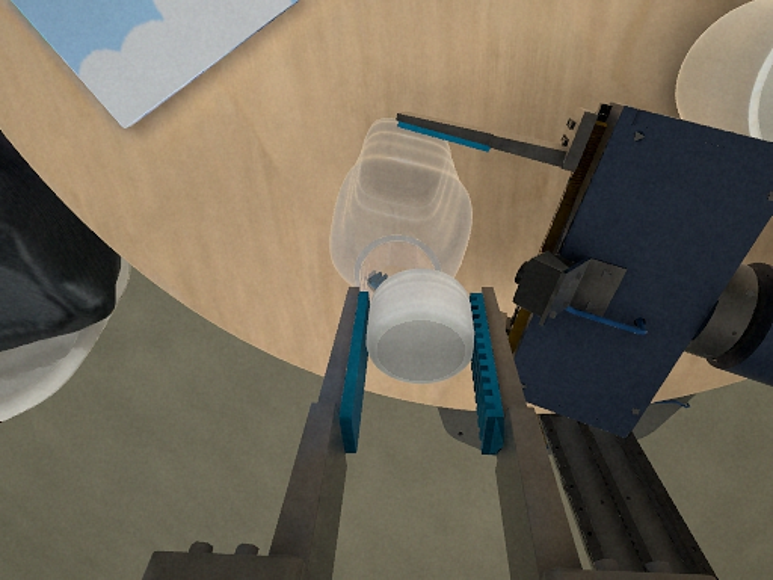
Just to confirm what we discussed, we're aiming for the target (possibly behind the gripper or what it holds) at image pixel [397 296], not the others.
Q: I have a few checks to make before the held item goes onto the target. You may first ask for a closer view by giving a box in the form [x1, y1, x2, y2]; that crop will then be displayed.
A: [280, 180, 500, 400]
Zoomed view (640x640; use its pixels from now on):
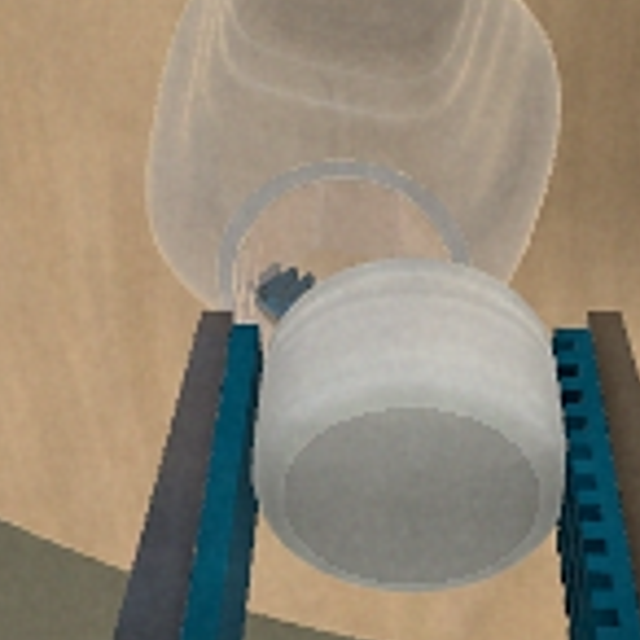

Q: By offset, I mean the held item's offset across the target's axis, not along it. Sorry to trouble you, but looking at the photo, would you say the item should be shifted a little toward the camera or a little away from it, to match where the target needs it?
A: away

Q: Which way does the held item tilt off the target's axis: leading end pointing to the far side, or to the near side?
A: Near side

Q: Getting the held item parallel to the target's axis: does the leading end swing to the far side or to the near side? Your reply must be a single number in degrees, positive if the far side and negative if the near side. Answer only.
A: 11

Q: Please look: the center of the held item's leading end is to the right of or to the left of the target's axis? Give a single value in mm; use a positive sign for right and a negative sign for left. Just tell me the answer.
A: 8

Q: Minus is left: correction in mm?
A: -8 mm

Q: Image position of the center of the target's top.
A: (342, 339)

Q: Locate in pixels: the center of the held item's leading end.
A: (409, 360)

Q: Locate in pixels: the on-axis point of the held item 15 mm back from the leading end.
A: (410, 454)

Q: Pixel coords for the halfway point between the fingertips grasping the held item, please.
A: (408, 374)

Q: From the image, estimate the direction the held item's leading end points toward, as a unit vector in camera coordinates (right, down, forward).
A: [0.05, -0.63, 0.77]

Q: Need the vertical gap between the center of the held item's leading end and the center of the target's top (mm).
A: 7

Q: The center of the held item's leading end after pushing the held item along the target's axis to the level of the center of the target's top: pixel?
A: (407, 331)
